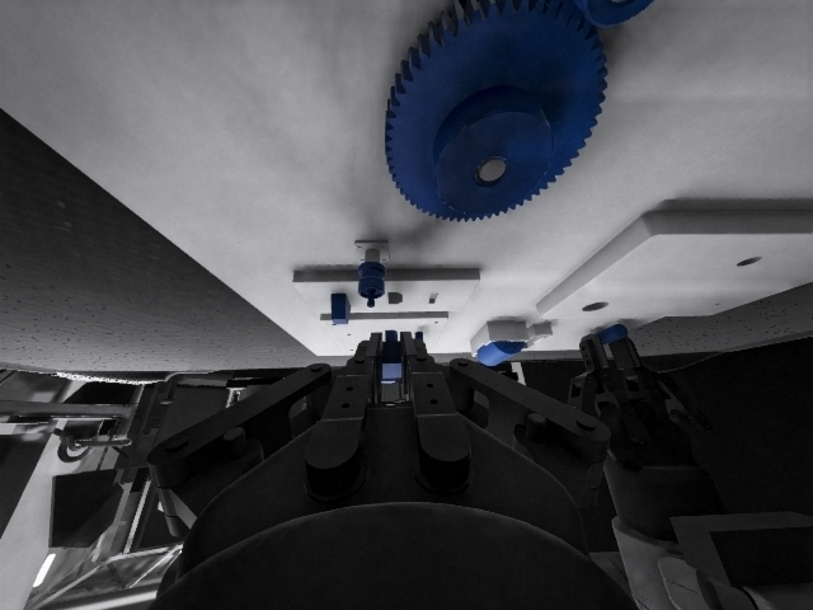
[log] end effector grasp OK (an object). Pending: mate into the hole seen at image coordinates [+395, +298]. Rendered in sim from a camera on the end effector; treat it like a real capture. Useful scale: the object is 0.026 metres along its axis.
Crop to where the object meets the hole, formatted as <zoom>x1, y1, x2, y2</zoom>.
<zoom>350, 260, 490, 400</zoom>
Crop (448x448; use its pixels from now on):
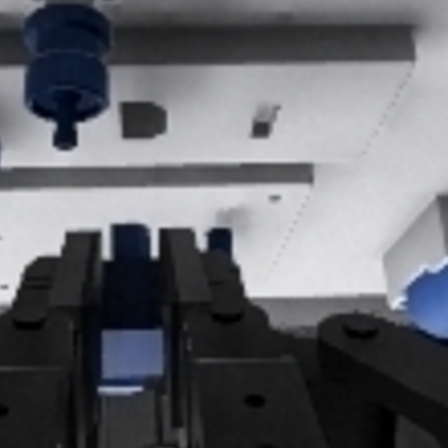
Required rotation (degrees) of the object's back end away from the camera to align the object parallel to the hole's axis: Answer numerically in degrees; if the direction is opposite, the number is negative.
15
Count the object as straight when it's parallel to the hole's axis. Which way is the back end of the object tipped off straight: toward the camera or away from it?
The back end is tipped toward the camera.
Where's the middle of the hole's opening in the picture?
(142, 122)
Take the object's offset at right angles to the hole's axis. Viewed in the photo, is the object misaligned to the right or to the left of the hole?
Left
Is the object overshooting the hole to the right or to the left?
left
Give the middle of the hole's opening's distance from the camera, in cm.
17.7 cm
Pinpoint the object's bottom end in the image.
(130, 243)
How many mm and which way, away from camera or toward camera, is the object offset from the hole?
10 mm away from the camera.
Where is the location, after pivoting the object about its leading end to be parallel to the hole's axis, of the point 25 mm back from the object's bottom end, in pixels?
(131, 360)
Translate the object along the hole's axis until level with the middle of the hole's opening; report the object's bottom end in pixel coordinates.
(130, 140)
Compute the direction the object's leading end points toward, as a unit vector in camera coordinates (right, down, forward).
[-0.06, -0.77, 0.64]
